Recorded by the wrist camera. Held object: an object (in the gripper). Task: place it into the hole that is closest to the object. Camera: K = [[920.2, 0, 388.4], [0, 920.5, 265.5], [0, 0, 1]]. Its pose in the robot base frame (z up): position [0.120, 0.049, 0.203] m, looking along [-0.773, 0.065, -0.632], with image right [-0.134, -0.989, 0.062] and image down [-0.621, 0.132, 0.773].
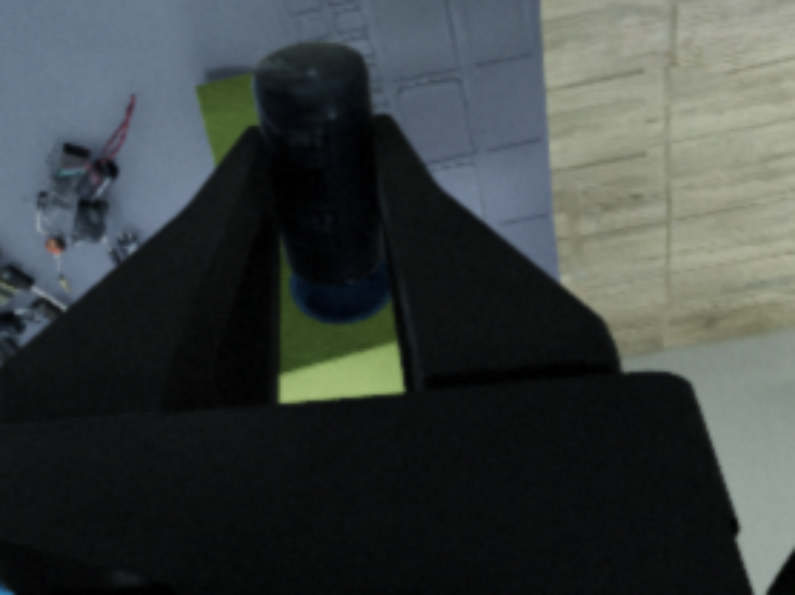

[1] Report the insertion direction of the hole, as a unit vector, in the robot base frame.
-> [-1.00, 0.08, 0.00]

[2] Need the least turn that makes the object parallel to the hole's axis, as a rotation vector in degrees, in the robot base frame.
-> [-1, -11, -1]

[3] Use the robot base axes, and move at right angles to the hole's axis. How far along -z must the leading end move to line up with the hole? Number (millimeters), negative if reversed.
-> 11

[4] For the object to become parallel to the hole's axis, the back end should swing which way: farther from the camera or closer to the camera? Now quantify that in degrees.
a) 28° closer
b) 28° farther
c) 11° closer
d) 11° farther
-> c

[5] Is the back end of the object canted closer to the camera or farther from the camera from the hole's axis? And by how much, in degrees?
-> farther, 11°
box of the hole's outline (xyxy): [295, 243, 390, 319]
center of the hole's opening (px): (343, 280)
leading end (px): (337, 258)
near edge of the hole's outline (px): (349, 318)
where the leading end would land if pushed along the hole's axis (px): (347, 320)

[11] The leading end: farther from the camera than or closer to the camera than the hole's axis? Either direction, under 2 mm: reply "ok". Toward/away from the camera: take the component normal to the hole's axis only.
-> closer

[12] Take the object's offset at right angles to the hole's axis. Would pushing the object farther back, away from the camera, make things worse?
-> No

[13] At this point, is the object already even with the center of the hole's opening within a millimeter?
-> no
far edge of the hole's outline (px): (337, 244)
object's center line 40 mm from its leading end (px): (307, 66)

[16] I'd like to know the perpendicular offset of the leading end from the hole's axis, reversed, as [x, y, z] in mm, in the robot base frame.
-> [0.0, 0.5, -10.7]

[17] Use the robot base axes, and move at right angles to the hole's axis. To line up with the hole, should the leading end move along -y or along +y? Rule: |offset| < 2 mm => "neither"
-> neither
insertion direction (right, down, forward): [0.05, 0.63, 0.78]
